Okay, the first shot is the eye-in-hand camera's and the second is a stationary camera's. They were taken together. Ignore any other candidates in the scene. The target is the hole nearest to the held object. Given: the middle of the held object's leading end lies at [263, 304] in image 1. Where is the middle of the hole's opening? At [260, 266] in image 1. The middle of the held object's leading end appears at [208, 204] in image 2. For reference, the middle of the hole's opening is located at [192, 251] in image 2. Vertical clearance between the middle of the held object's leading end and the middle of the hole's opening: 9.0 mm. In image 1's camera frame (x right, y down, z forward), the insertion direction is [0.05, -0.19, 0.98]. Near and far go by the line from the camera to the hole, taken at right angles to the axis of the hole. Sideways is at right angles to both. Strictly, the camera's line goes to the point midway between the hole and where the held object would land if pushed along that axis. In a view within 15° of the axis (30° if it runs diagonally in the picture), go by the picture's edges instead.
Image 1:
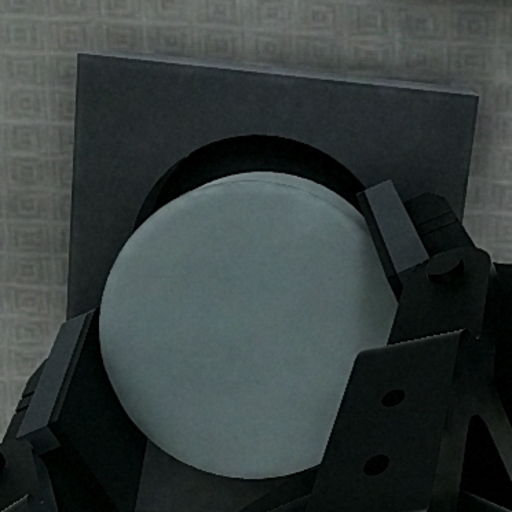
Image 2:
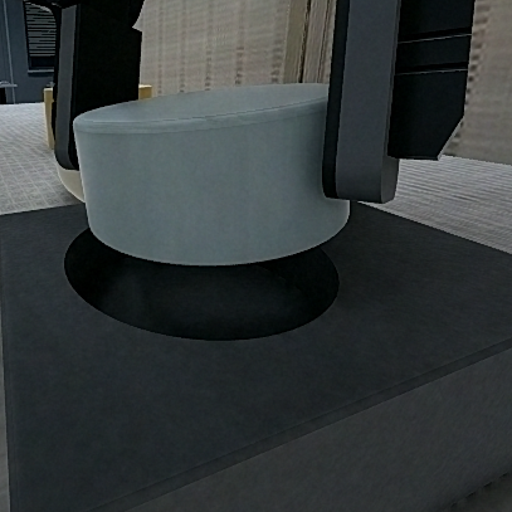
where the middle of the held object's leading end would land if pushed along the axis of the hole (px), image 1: [270, 291]
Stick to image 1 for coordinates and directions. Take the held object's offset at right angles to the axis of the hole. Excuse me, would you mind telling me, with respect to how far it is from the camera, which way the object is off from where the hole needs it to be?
Too far from the camera
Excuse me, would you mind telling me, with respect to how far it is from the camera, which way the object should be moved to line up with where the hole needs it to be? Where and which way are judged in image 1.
Nearer the camera
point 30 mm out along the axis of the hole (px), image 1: [234, 313]
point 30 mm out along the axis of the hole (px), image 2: [195, 107]
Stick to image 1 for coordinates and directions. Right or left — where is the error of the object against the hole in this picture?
Right
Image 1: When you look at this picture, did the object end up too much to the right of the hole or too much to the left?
right
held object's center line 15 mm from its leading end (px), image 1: [255, 323]
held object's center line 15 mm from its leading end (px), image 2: [202, 135]
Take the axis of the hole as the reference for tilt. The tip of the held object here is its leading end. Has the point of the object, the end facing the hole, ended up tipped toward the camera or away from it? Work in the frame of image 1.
Away from it
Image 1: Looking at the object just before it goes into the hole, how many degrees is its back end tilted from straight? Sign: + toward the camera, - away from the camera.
+6°
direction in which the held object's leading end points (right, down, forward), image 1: [0.01, -0.10, 1.00]
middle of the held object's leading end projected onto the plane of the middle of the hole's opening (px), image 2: [206, 242]
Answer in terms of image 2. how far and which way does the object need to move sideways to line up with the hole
3.0 mm left
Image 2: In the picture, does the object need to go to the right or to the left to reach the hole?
It needs to go to the left.
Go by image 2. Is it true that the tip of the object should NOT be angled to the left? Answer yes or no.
no
